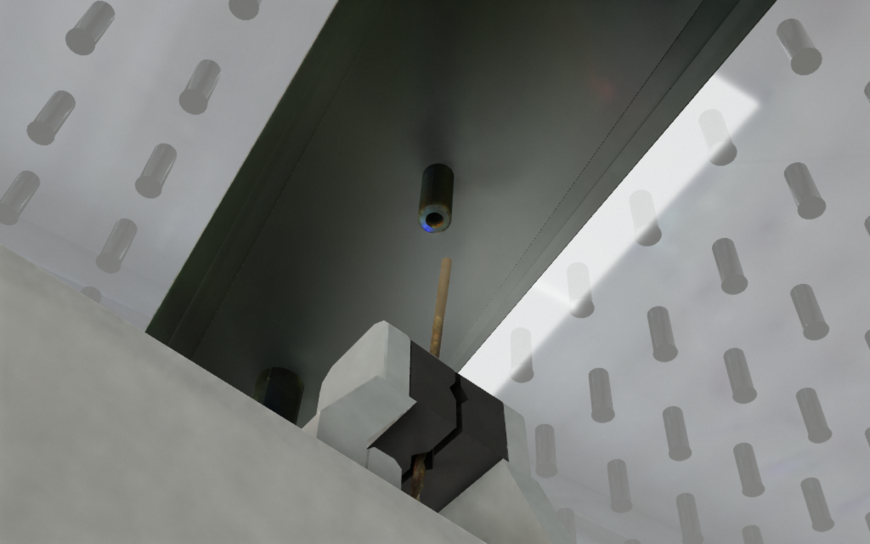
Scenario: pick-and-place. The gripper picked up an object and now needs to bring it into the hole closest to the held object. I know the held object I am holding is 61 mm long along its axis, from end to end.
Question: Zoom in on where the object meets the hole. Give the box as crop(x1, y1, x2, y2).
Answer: crop(320, 170, 530, 380)
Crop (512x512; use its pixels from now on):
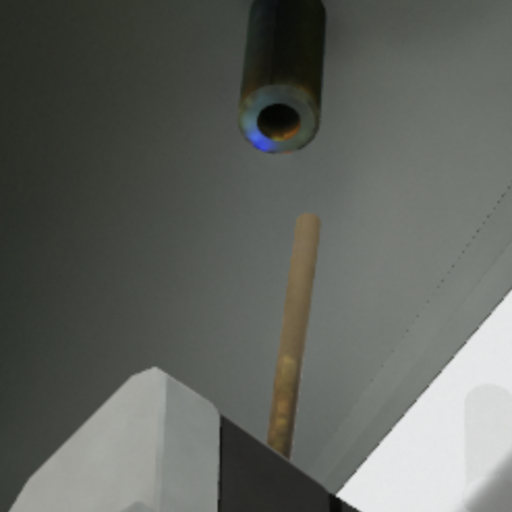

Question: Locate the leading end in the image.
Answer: [308, 220]

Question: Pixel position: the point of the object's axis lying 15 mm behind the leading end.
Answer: [292, 343]

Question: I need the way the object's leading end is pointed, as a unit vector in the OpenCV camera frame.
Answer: [0.09, -0.62, 0.78]

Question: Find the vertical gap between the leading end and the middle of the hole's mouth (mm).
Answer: 10.3

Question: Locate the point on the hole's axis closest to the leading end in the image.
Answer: [272, 194]

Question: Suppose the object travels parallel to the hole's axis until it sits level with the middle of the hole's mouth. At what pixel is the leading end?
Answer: [313, 147]

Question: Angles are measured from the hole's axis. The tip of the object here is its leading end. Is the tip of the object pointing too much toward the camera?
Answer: Yes

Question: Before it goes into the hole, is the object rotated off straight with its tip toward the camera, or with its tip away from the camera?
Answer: It's rotated with its tip toward the camera.

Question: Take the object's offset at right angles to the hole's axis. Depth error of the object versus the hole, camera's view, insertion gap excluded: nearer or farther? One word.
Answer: farther

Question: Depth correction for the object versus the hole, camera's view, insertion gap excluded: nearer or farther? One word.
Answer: nearer
